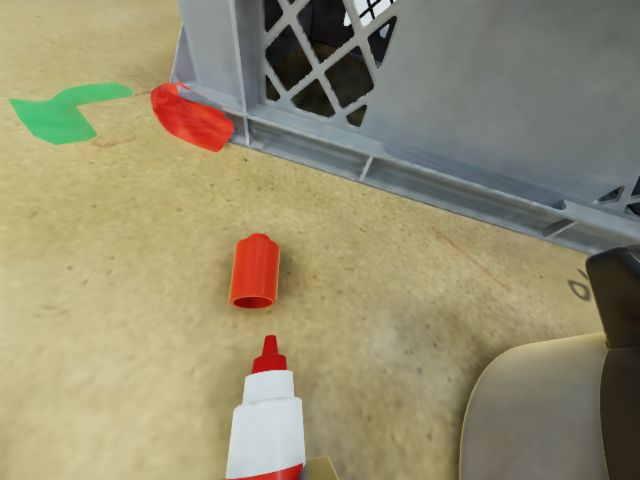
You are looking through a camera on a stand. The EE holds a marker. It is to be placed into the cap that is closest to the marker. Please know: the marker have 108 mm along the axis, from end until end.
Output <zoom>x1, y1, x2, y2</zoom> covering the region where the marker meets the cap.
<zoom>150, 220, 410, 480</zoom>
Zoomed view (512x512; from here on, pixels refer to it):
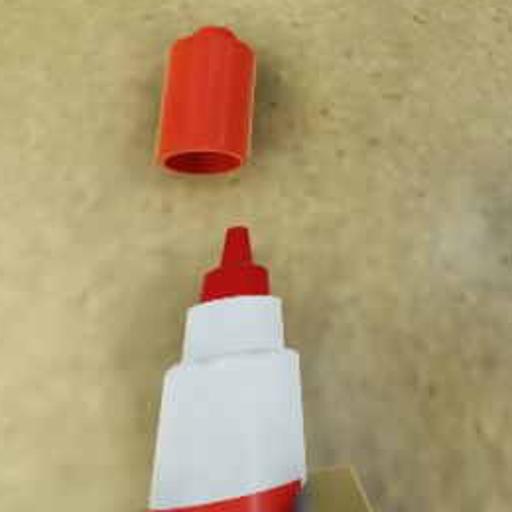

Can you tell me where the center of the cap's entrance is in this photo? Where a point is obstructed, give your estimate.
(203, 163)

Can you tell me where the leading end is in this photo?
(237, 230)

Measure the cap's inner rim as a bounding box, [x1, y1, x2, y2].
[164, 151, 240, 173]

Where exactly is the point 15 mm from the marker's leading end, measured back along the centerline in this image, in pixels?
(234, 352)

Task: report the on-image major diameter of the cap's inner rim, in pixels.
76

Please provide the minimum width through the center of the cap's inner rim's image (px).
23

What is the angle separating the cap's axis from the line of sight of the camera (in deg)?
73

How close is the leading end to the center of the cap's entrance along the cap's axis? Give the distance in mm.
12.8 mm

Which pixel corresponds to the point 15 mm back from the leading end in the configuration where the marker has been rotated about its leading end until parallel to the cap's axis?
(232, 352)

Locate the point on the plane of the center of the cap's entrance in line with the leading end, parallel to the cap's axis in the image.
(241, 148)

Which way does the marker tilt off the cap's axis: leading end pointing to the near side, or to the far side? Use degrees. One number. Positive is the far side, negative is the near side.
9

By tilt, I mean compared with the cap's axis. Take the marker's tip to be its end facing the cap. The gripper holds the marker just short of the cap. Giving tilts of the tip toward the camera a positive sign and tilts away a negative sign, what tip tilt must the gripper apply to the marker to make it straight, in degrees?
+9°

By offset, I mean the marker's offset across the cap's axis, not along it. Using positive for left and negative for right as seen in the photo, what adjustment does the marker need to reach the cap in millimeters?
+6.3 mm

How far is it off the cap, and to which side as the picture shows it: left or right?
6.3 mm to the right

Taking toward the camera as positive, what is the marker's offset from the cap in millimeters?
8.2 mm

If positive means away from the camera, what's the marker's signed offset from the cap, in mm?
-8.2 mm

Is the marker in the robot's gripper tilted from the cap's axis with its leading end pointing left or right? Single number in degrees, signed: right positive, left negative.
-1

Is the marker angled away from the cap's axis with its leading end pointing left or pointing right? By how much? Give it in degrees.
1 degree left
